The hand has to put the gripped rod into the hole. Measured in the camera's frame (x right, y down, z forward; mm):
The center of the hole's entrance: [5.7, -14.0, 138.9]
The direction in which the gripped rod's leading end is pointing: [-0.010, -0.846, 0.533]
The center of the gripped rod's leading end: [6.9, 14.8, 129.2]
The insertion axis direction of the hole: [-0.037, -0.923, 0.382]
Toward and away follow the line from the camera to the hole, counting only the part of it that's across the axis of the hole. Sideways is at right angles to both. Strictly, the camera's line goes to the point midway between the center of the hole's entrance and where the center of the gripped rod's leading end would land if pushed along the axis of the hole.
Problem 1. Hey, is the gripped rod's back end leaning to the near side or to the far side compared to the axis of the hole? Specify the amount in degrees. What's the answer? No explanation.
Near side, 10 degrees

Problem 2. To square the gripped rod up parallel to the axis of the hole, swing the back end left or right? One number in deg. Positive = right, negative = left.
1

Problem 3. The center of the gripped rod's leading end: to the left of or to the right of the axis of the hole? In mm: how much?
Left, 0.1 mm

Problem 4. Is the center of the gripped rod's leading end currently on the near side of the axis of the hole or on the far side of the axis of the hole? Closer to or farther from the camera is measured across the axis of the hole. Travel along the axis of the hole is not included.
Far side
